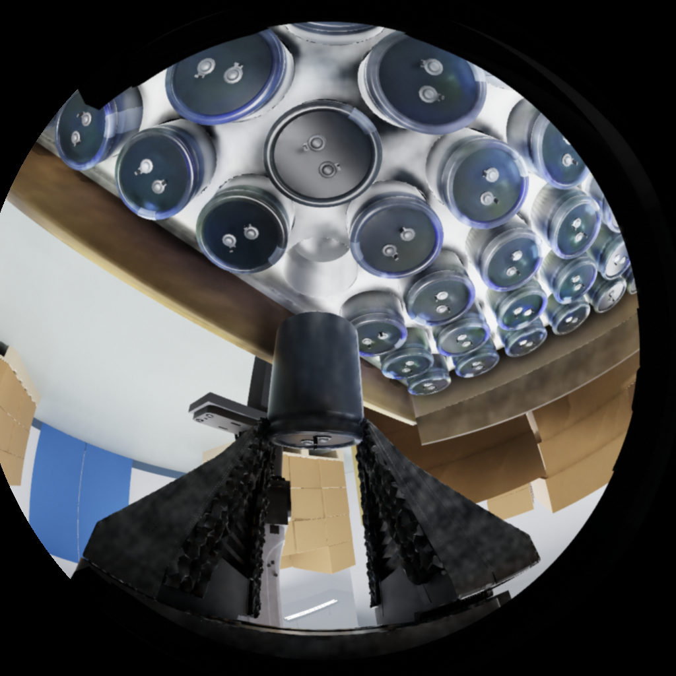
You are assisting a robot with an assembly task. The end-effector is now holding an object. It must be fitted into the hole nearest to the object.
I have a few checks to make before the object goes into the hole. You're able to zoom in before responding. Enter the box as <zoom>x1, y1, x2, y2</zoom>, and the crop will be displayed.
<zoom>120, 200, 450, 530</zoom>
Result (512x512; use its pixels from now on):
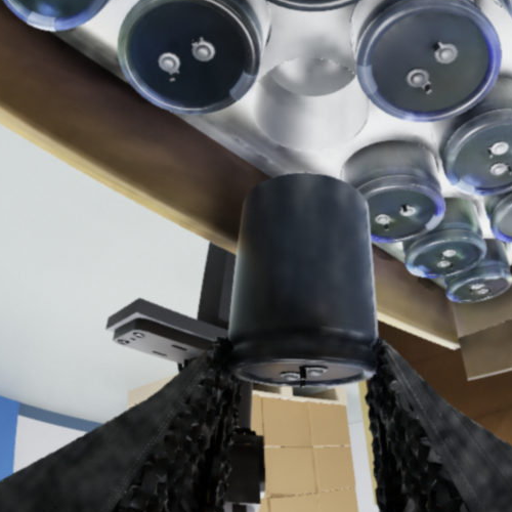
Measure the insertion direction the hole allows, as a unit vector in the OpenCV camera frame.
[-0.02, -0.81, 0.59]
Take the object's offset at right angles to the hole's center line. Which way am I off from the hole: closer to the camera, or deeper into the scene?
Deeper into the scene.
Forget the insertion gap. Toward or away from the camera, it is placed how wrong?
Too far away from the camera
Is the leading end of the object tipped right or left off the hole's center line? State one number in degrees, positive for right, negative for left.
0
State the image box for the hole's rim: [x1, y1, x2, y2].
[251, 59, 368, 150]
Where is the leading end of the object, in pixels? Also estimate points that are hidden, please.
(305, 210)
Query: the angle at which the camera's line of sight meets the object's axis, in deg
55
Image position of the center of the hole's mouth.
(310, 109)
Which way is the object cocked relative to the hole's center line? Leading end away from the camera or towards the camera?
Towards
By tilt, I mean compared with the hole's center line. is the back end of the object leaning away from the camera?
yes
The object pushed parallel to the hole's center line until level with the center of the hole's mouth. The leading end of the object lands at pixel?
(308, 140)
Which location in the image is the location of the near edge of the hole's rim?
(313, 58)
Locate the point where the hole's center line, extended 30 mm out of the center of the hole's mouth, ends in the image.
(307, 175)
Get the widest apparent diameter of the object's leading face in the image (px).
125
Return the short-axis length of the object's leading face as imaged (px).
72
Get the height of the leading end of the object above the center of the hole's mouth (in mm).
31.5
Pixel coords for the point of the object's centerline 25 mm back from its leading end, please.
(303, 285)
